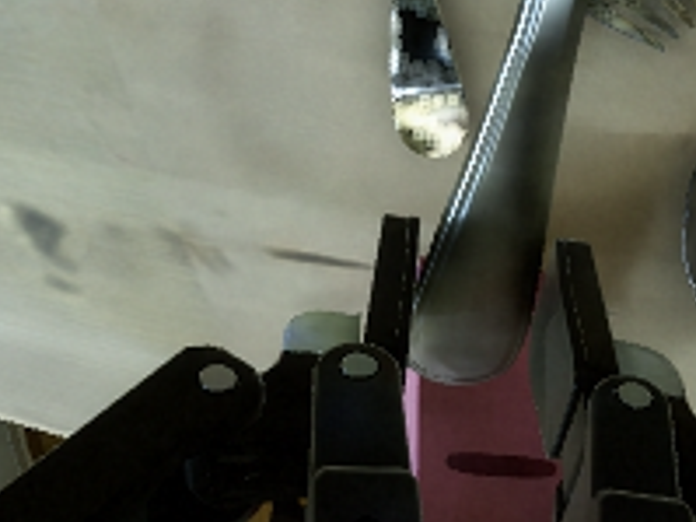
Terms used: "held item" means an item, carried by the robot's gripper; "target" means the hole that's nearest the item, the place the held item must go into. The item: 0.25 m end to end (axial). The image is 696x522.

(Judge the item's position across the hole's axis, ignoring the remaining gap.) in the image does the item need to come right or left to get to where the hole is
right

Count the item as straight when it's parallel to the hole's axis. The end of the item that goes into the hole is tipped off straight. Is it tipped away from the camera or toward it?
away

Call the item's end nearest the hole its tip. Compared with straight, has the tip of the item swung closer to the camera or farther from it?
farther

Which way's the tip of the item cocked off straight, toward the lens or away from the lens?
Away
